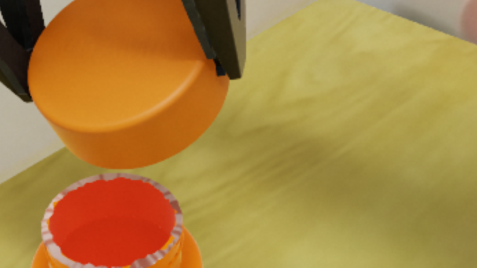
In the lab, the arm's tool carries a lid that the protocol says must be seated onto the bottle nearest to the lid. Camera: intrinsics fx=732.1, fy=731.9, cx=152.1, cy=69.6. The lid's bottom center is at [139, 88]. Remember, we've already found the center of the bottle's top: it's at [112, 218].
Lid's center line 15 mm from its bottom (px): [120, 55]
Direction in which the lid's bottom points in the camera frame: [0.32, 0.59, 0.74]
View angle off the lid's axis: 41.3°
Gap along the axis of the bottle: 36 mm
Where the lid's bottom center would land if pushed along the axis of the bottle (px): [145, 188]

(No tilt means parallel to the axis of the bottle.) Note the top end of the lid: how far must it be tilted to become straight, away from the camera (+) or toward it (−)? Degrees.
16.8°

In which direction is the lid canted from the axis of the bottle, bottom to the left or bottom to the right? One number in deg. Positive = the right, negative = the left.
17.8

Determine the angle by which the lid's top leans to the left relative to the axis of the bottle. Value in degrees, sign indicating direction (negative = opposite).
17.8

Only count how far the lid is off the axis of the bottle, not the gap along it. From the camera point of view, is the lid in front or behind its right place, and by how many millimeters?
Behind, 11 mm
